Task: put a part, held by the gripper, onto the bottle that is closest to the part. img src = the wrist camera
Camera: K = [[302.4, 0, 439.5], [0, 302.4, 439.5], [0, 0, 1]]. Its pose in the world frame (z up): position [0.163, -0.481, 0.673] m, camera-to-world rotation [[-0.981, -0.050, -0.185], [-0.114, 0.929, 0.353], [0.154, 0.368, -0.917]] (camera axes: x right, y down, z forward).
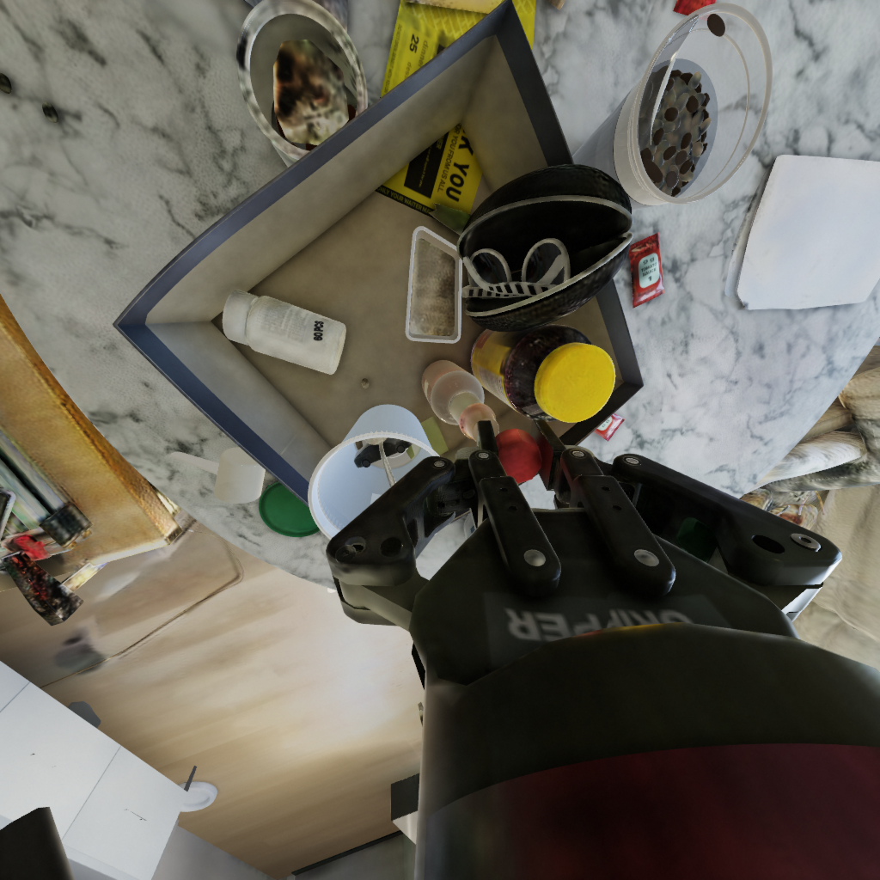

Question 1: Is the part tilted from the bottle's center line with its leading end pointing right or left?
Right
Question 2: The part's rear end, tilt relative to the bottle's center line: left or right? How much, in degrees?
Left, 10.3°
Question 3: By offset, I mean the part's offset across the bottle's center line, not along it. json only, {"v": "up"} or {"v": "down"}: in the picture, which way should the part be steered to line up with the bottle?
{"v": "down"}
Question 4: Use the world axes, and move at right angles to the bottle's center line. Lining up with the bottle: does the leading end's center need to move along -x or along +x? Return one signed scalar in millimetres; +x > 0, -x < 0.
3
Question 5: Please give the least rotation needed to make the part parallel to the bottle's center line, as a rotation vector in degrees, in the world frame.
[6, -10, 0]
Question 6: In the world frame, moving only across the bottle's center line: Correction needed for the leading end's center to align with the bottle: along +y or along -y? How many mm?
+y, 3 mm
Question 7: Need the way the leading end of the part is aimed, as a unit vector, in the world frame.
[-0.17, -0.10, -0.98]
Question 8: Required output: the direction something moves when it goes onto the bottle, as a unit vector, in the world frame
[0.00, 0.00, -1.00]
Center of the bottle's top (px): (485, 431)
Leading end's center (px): (512, 449)
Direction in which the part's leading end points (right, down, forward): [0.03, -0.45, 0.89]
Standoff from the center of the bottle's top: 37 mm
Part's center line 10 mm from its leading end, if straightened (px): (519, 457)
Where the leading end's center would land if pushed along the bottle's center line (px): (490, 426)
